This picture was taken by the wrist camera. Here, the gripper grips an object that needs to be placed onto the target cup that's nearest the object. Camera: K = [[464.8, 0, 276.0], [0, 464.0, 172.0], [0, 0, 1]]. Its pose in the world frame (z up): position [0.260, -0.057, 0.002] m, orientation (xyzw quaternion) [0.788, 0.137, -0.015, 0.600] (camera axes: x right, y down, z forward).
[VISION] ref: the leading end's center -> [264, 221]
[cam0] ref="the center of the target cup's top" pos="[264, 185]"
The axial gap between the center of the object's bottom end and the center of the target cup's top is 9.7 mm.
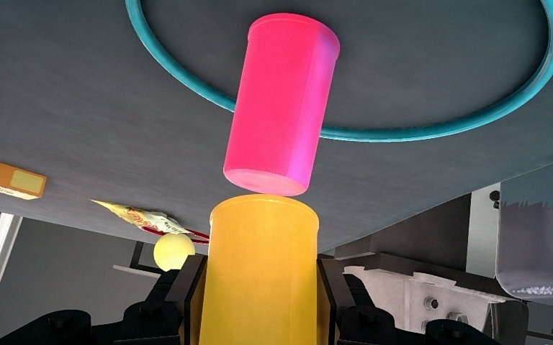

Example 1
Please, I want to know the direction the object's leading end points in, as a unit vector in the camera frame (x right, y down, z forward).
[0.04, -0.83, 0.55]
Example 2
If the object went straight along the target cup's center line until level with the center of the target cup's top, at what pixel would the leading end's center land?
[270, 194]
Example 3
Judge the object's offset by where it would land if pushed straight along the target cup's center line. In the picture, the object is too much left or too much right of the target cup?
Too much right
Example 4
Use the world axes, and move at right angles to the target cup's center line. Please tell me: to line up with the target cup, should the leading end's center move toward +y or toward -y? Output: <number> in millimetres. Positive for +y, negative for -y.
+11
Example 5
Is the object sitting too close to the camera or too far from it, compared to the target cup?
Too far
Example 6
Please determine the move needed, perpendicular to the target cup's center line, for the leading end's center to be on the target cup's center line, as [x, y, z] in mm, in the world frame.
[-4.0, 11.1, 0.0]
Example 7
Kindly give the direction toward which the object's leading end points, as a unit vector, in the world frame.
[-0.08, -0.31, -0.95]
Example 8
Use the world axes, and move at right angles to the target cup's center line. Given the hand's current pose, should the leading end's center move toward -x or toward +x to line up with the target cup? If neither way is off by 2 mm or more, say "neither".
-x
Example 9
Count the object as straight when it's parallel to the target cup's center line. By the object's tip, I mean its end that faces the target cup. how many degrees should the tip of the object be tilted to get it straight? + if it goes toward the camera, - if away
+18°
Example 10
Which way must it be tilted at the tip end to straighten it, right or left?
right
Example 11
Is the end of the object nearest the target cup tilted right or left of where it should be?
left
